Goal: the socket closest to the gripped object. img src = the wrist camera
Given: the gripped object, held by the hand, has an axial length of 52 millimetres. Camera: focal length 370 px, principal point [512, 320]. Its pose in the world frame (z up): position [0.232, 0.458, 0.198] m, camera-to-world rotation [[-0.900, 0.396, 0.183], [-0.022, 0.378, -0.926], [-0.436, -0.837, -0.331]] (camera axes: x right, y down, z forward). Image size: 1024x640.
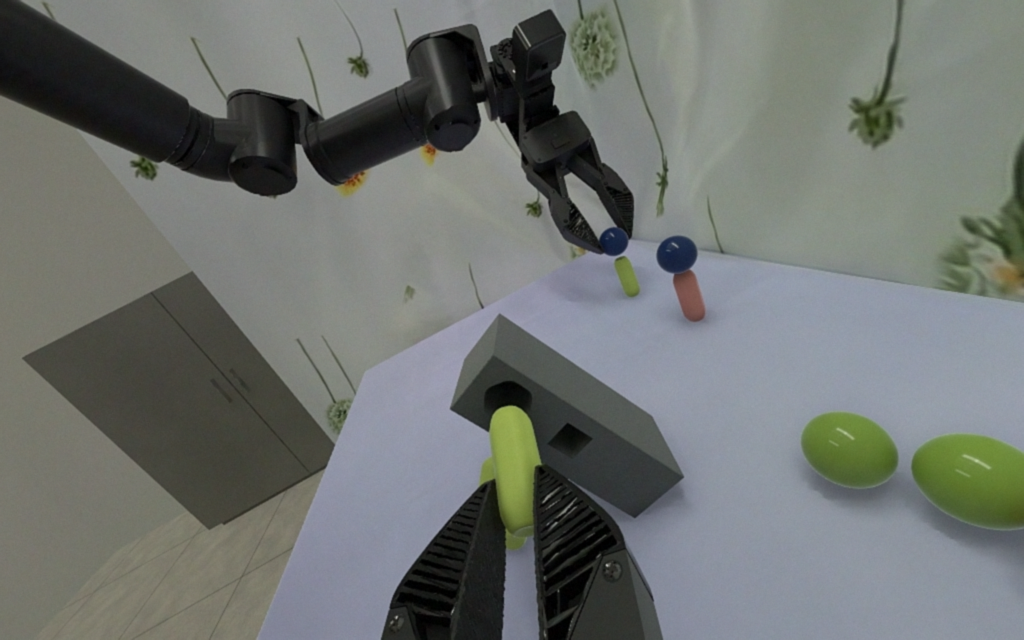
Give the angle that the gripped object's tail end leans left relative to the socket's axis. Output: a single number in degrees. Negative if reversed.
-12
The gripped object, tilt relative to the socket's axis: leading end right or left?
left
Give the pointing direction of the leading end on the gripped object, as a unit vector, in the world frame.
[0.01, -0.92, 0.39]
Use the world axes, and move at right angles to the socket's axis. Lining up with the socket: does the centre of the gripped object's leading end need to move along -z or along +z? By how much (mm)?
0 mm
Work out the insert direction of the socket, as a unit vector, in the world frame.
[0.00, -1.00, 0.00]
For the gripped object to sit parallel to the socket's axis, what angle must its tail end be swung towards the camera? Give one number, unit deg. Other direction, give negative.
20
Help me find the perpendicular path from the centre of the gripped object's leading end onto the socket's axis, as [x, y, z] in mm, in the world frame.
[0.1, 0.0, 0.1]
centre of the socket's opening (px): [507, 402]
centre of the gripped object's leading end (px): [507, 413]
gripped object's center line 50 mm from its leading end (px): [527, 524]
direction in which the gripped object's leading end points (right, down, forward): [-0.16, -0.67, 0.72]
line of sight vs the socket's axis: 35 deg
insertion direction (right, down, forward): [0.02, -0.38, 0.93]
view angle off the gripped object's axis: 57 deg
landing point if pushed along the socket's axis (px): [508, 402]
